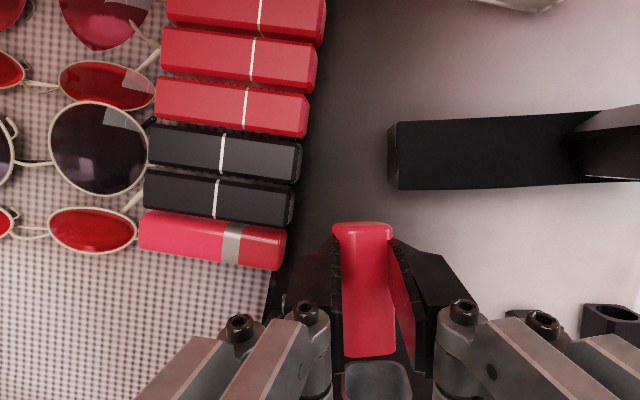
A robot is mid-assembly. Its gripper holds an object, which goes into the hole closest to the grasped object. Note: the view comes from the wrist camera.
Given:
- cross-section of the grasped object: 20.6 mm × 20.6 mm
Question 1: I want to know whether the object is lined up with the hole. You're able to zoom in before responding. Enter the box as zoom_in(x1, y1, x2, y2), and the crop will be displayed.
zoom_in(180, 90, 490, 400)
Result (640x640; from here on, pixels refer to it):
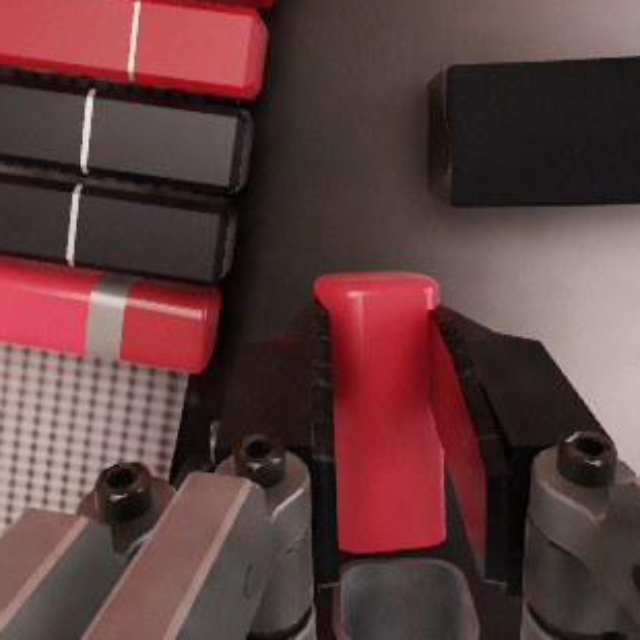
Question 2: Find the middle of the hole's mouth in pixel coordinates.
[402, 600]
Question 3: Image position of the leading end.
[381, 522]
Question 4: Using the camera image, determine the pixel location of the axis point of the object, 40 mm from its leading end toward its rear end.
[374, 308]
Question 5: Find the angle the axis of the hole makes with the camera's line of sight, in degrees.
53.9°
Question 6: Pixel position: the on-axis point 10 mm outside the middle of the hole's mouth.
[400, 551]
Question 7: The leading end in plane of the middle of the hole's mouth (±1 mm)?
no
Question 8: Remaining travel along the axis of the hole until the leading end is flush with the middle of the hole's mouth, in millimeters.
15.6 mm
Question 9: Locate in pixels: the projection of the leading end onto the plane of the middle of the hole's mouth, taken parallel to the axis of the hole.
[384, 600]
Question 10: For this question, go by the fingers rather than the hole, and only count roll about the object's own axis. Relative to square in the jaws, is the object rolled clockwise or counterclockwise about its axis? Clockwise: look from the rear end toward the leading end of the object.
counterclockwise
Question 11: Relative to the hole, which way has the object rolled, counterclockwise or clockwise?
counterclockwise
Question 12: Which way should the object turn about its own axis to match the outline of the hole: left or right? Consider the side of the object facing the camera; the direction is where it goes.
left
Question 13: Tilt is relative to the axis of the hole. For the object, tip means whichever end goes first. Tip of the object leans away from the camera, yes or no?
No
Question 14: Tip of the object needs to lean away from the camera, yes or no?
Yes
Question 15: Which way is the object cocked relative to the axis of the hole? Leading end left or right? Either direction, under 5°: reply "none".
none
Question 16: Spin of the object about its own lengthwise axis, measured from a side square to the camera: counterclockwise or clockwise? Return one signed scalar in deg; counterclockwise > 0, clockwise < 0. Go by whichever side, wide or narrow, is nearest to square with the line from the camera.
14.1
